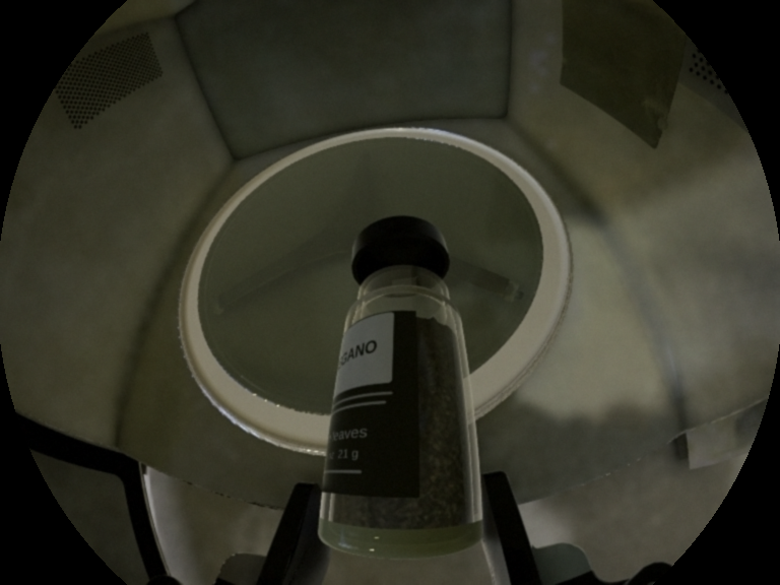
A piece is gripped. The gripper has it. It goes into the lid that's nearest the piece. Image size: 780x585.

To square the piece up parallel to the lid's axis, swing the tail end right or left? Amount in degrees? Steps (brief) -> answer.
Leading end at (403,299)
50 mm back along its center line: (402,418)
If it were straight, that would be at (415,423)
The difference has a component of 11.5 px left
At about 3.12 px/mm, that's 11.5 / 3.12 = 3.7 mm
Its tail end leans asin(3.7 / 50) = 4° that way, so its leading end points right
Answer: right, 4°
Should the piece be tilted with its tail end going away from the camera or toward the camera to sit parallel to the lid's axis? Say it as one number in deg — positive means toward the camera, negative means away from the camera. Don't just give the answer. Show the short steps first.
If it were straight, the piece would be seen about 56° from end-on
It's seen about 48° from end-on
Its tail end leans 56 - 48 = 8° toward the camera, so its leading end points away from the camera
Answer: -8
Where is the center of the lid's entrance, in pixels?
(401,269)
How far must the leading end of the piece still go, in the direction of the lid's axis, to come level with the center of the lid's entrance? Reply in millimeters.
16.5 mm
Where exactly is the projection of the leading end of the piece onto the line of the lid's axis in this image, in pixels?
(404,300)
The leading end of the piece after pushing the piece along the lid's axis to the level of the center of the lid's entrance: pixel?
(400,269)
